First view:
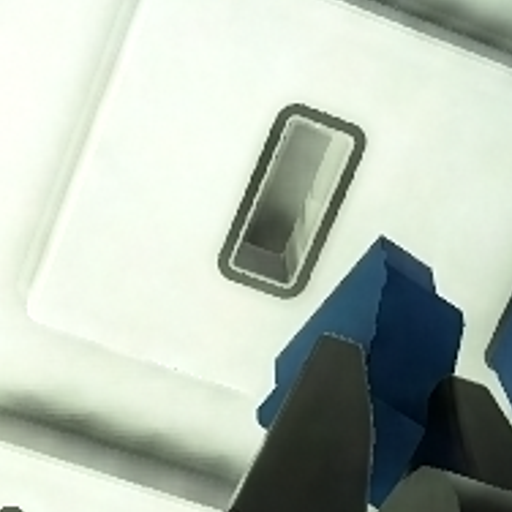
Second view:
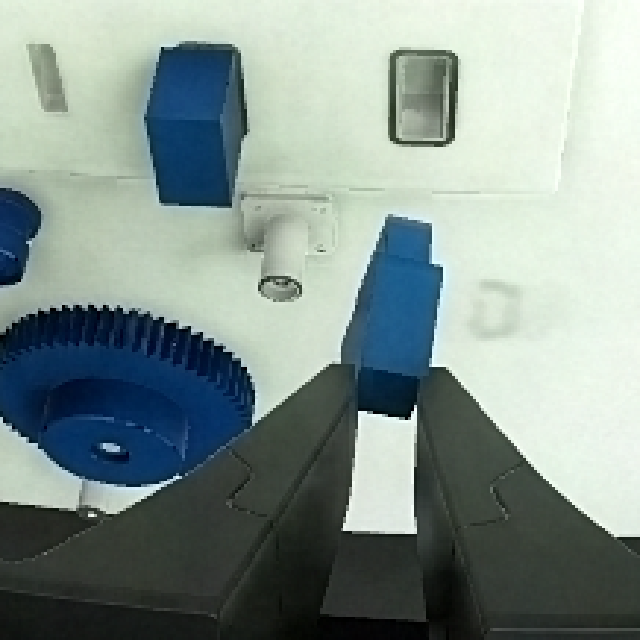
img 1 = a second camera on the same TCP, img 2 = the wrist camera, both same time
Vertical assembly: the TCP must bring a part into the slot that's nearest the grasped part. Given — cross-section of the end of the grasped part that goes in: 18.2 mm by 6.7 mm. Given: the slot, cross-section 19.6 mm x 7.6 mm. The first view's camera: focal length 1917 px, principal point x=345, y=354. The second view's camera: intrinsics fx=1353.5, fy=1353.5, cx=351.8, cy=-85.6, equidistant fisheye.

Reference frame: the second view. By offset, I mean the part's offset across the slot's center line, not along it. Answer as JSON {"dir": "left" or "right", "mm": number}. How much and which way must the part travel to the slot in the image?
{"dir": "right", "mm": 3.6}
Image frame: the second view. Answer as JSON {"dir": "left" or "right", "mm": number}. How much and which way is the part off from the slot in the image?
{"dir": "left", "mm": 3.6}
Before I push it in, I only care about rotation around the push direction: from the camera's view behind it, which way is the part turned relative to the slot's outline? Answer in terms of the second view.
Clockwise
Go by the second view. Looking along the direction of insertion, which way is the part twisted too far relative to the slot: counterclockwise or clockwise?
clockwise
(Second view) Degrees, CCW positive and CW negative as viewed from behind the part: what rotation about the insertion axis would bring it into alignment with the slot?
14°
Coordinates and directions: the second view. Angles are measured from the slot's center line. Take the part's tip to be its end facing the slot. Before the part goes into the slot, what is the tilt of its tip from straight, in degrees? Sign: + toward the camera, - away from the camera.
-8°
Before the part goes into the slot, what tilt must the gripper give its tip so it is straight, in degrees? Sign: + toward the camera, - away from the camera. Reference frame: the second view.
+8°
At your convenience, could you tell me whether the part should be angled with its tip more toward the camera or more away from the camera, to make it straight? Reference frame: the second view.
Toward
